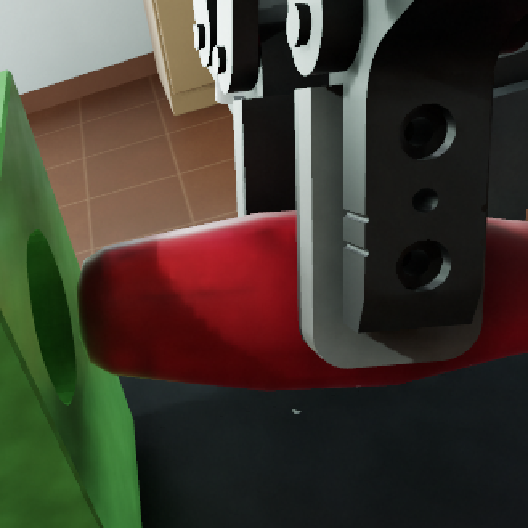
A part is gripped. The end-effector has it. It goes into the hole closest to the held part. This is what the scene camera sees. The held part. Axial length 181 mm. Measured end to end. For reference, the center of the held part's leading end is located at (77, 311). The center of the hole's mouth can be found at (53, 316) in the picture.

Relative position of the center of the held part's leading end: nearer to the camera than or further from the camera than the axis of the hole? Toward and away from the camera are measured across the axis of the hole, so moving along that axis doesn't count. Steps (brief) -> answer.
Leading end at (77, 311), hole at (53, 316)
Gap along the axis ≈ 2.9 mm
Pushed straight in, it lands at (61, 315)
Its miss has a component of 7.5 px further from the camera
Scale that way ≈ 1.23 px/mm
Offset = 7.5 / 1.23 = 6.1 mm
Final answer: Further
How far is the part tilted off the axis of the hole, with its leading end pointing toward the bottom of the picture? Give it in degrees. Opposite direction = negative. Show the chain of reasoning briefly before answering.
Leading end at (77, 311)
50 mm back along its center line: (389, 293)
If it were straight, that would be at (404, 248)
The difference has a component of 43.1 px toward the bottom of the picture
At about 6.47 px/mm, that's 43.1 / 6.47 = 6.7 mm
Its back end leans asin(6.7 / 50) = 8° that way, so its leading end points toward the top of the picture
Final answer: -8
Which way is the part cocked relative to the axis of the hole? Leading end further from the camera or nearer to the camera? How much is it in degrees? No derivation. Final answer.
10° nearer
